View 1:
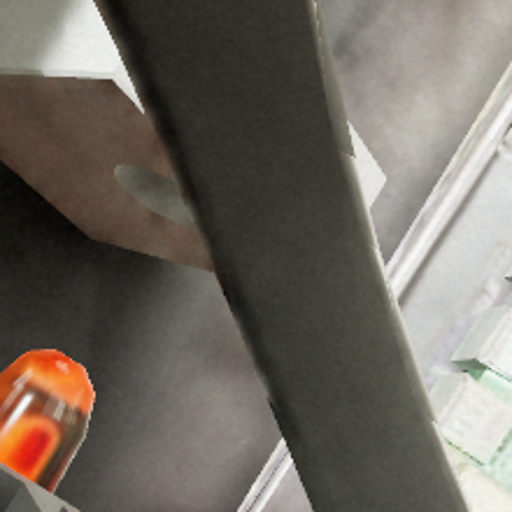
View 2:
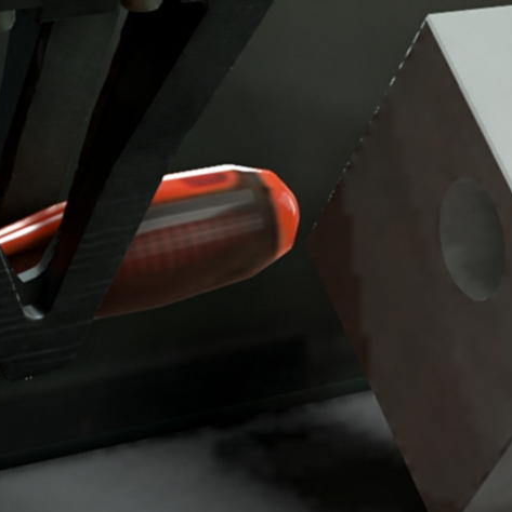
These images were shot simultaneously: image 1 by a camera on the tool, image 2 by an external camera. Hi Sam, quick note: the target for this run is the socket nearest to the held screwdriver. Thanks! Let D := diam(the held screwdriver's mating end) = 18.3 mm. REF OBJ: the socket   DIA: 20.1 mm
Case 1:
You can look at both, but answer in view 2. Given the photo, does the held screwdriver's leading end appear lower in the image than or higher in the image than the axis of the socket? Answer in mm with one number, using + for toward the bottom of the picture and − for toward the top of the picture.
-9
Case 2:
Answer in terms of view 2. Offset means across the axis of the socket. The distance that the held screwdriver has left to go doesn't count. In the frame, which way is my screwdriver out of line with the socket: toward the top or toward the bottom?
top
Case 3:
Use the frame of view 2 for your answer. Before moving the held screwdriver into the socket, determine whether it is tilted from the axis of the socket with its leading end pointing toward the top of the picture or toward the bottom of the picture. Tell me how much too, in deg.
5° up
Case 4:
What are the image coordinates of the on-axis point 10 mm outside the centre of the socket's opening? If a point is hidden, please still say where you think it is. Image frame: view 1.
(135, 247)
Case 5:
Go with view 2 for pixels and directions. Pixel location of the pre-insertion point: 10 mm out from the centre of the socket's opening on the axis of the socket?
(419, 248)
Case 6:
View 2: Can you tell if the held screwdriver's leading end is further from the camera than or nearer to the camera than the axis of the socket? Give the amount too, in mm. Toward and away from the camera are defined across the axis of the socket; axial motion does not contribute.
3 mm nearer
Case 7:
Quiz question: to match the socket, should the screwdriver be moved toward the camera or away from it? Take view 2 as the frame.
Away from it
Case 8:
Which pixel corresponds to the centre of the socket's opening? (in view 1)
(164, 198)
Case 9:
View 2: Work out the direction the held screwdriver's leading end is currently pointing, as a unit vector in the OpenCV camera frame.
[0.85, -0.25, 0.46]
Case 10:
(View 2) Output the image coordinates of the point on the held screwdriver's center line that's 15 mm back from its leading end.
(203, 229)
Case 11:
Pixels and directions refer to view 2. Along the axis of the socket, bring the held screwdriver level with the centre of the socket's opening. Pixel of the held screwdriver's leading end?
(472, 181)
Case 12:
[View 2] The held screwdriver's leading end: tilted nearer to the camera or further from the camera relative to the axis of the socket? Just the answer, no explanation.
Nearer
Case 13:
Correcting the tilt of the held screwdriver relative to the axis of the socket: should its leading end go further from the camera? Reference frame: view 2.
Yes
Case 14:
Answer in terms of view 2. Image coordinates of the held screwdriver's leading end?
(290, 207)
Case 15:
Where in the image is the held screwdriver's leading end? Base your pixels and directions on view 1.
(69, 358)
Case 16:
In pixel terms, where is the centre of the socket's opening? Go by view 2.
(471, 239)
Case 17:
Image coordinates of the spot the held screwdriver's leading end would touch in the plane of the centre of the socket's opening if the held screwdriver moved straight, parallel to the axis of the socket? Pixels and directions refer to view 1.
(174, 182)
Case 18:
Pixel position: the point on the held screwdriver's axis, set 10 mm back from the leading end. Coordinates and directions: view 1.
(37, 410)
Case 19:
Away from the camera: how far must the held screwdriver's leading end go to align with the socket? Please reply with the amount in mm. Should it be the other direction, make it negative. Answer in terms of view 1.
10
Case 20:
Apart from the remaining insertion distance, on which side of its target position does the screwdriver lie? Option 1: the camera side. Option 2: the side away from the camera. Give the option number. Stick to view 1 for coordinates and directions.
1
